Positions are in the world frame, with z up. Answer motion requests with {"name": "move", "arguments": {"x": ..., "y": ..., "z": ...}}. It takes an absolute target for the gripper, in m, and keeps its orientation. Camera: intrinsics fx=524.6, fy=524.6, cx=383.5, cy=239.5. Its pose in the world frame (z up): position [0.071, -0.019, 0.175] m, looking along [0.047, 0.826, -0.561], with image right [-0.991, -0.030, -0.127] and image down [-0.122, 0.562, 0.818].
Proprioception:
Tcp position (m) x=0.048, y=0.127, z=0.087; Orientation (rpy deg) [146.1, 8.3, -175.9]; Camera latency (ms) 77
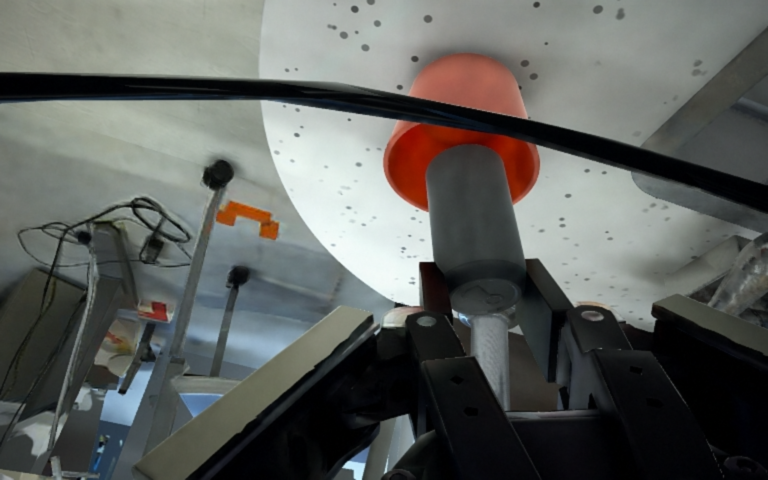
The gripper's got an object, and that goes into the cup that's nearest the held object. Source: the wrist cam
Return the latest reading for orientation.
[146.1, 8.3, -175.9]

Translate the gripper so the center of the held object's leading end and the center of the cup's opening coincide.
{"name": "move", "arguments": {"x": 0.049, "y": 0.132, "z": 0.084}}
